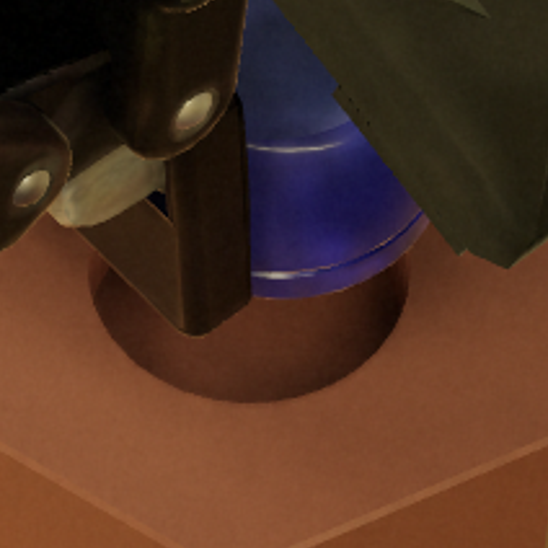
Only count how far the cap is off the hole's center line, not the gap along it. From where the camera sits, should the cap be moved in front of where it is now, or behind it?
behind
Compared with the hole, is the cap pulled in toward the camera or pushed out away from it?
Pulled in
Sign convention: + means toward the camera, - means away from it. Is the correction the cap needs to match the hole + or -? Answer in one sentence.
The correction is -.
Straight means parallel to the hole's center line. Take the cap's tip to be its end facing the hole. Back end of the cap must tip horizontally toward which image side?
Right
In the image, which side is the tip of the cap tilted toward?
Right
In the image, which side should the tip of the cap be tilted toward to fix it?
Left
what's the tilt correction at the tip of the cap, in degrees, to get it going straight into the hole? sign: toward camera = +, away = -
-4.8°
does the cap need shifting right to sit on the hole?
no
